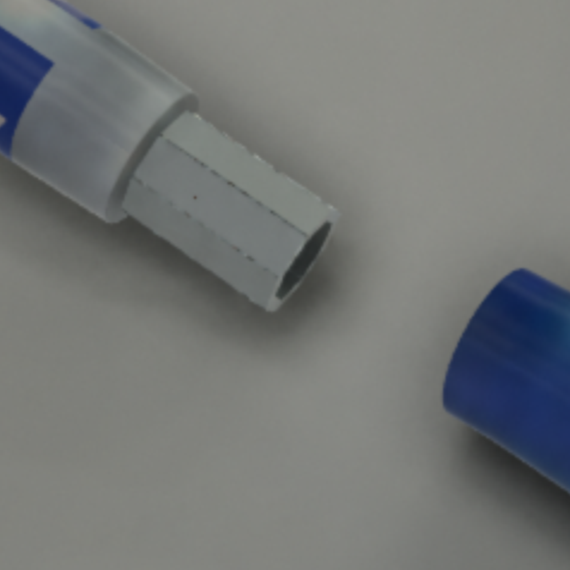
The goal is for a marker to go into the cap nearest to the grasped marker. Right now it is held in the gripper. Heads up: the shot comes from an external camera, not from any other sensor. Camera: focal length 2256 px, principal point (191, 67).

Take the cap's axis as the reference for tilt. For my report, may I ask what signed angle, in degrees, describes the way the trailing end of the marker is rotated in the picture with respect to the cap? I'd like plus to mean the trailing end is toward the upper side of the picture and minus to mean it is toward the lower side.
+5°

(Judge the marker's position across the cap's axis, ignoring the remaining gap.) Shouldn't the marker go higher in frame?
Yes

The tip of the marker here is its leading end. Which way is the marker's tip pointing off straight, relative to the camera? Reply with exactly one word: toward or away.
away

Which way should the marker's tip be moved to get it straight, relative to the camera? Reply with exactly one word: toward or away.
toward

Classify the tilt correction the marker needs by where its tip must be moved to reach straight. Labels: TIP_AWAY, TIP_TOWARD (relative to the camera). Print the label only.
TIP_TOWARD
